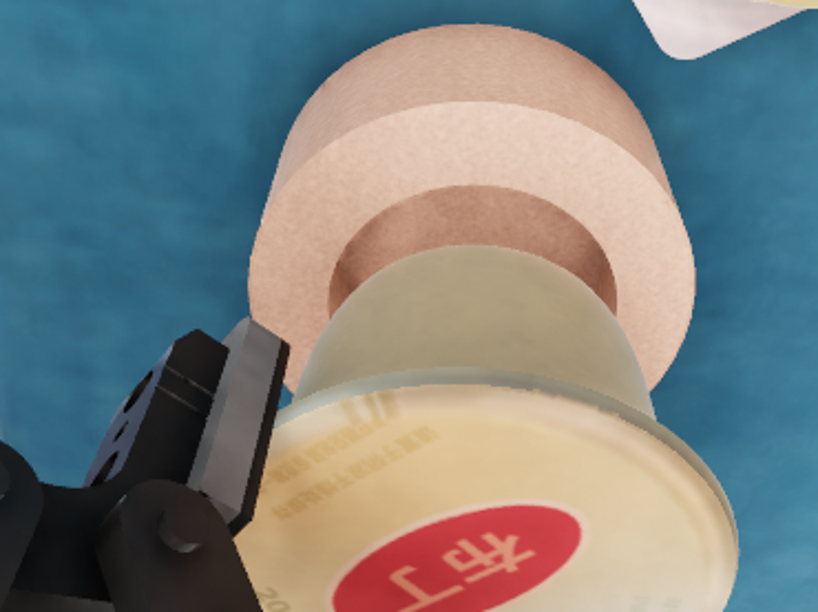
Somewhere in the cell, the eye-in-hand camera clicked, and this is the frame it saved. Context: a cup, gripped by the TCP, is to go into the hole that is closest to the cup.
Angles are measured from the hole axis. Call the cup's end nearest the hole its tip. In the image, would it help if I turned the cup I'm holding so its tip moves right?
No

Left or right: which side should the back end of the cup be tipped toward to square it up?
Right

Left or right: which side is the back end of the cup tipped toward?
Left

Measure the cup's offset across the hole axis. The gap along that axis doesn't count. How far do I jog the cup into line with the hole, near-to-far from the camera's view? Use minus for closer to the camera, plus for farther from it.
+12.3 mm

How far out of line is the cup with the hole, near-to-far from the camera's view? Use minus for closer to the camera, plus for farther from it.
-12.3 mm

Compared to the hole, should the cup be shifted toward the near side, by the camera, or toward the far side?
Toward the far side, 12.3 mm.
